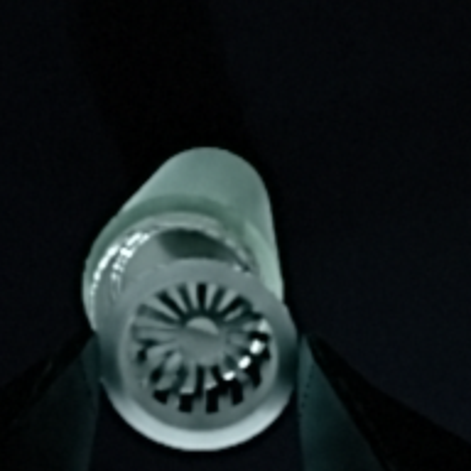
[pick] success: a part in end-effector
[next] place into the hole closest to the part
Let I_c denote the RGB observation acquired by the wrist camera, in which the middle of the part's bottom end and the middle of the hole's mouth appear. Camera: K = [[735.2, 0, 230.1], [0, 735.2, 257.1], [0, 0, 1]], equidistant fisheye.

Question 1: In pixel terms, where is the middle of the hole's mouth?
(176, 311)
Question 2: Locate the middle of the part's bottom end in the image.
(201, 333)
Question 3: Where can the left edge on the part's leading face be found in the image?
(135, 317)
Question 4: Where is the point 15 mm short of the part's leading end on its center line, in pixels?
(198, 356)
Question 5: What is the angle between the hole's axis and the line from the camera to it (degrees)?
19 deg
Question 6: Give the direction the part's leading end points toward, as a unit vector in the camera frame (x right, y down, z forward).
[0.00, -0.23, 0.97]
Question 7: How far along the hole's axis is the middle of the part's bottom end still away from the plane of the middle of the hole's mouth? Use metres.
0.036 m
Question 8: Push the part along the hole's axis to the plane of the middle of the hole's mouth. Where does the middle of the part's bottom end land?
(209, 288)
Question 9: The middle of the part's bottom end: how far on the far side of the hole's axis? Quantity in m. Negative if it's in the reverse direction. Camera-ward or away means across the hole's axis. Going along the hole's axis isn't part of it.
-0.009
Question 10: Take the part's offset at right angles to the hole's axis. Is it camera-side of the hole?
Yes.
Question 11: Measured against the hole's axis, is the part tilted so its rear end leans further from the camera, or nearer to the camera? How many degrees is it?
Nearer, 1 deg
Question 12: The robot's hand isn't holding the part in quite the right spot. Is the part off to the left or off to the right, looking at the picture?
It's off to the right.
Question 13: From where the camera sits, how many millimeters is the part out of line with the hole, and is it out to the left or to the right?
7 mm, to the right
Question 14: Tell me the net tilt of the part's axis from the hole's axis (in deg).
1 deg
